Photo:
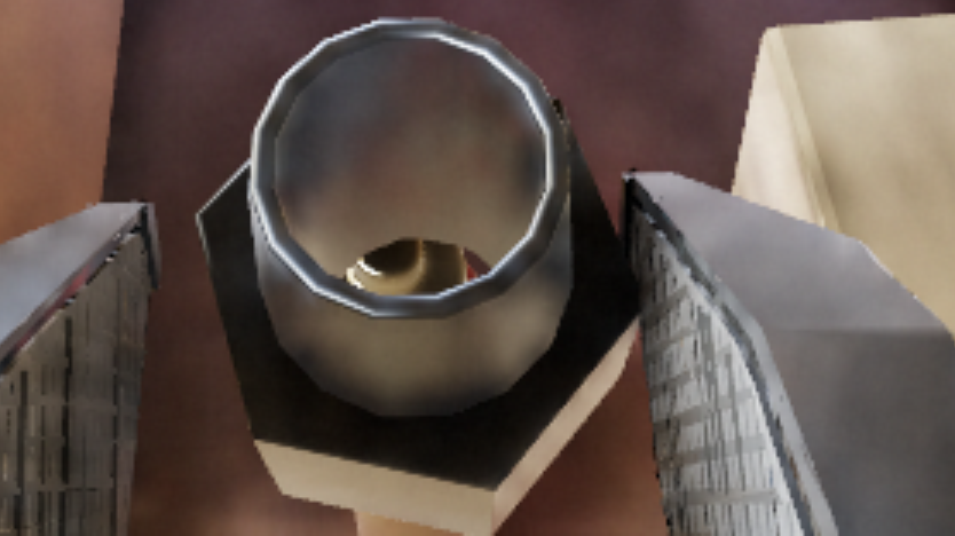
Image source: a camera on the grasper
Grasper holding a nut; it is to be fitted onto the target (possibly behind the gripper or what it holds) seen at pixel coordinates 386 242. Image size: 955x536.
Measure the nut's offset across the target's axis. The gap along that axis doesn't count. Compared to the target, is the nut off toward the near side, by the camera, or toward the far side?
Toward the near side, 8.9 mm.

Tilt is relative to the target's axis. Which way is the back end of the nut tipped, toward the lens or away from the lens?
Toward the lens

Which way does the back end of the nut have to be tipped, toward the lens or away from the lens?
Away from the lens

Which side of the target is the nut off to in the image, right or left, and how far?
Right, 1.7 mm

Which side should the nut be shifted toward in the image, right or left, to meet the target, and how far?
Left, 1.7 mm

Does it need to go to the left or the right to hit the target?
left
